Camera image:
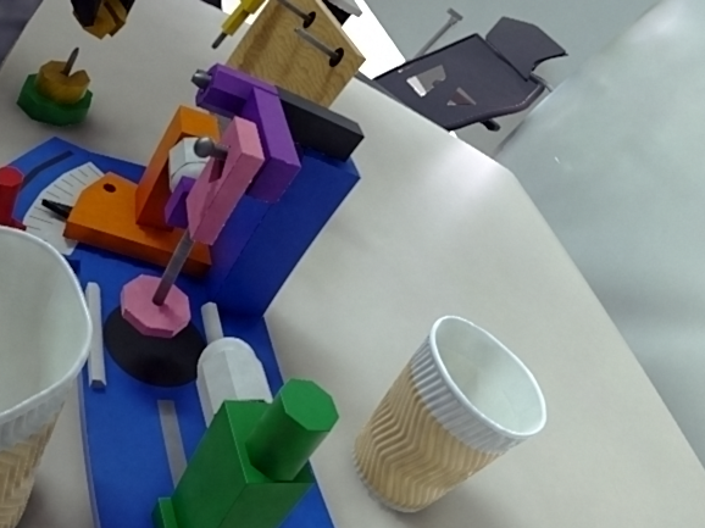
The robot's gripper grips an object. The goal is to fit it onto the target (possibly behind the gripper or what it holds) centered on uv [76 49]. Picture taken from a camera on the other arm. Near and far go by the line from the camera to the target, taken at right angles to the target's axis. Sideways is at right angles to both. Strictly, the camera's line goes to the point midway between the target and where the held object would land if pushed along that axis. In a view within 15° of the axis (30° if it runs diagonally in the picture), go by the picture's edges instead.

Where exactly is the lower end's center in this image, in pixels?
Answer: (93, 19)
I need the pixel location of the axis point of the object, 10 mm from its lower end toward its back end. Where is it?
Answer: (103, 8)
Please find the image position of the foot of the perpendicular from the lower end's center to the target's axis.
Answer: (92, 16)
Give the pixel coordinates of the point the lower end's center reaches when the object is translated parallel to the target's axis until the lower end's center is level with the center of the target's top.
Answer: (77, 51)
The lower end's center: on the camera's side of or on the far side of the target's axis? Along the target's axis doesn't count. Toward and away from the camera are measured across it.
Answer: Camera's side
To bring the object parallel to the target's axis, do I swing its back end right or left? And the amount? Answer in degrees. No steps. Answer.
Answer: Left, 17.8°
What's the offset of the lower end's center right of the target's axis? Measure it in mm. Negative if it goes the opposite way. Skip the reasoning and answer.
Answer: 1
